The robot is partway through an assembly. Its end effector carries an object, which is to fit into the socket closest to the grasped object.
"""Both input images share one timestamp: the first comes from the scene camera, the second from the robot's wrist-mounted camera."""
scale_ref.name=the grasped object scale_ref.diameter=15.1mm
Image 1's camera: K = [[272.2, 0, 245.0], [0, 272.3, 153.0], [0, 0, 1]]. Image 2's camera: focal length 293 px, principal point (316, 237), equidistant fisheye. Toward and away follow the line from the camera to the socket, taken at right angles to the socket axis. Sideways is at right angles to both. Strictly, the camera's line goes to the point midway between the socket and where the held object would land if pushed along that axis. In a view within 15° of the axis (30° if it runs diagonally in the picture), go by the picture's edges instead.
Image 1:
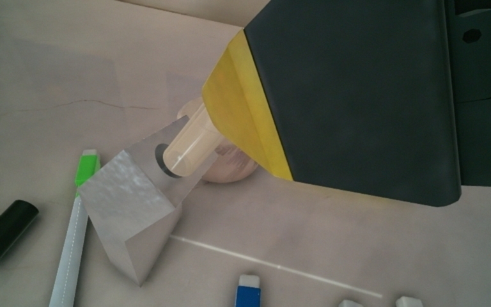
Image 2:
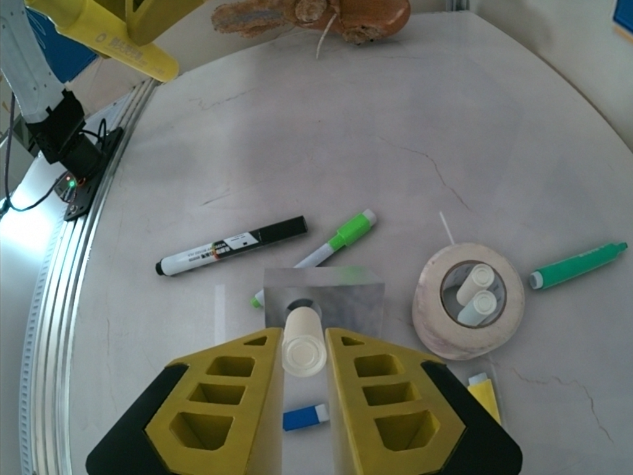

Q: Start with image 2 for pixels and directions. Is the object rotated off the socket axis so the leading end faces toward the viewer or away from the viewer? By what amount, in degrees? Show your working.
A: Leading end at (303, 323)
30 mm back along its center line: (303, 345)
If it were straight, that would be at (312, 359)
The difference has a component of 14.9 px toward the viewer
At about 2.4 px/mm, that's 14.9 / 2.4 = 6.2 mm
Its rear end leans asin(6.2 / 30) = 12° that way, so its leading end points away from the viewer
Final answer: 12 degrees away
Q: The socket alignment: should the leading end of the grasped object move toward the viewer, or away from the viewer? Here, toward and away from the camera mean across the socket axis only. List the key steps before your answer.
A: Image 2: leading end at (303, 323), socket at (303, 316)
Image 1: leading end at (178, 162), socket at (171, 160)
Let g be the gap along the axis, d the offset away from image 2's camera, and s the offset to the right in image 2
s ≈ -0.6 mm
In image 2 it looks 3.2 mm out along the axis: 0.42 g + 0.91 d + 0.01 s = 3.2
In image 1 it looks 2.2 mm out along the axis: 0.81 g + 0.15 d + 0.56 s = 2.2
Solving: g = 2.7 mm, d = 2.3 mm
Final answer: Toward
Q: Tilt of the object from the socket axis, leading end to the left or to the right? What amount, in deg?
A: 4 degrees right
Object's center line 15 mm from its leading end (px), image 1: (197, 140)
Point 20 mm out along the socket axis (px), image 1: (204, 136)
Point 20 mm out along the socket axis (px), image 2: (308, 336)
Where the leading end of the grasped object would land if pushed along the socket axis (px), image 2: (302, 320)
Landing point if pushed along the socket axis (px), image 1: (174, 165)
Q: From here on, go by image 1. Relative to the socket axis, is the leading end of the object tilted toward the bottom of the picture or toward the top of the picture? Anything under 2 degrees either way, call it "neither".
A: Down
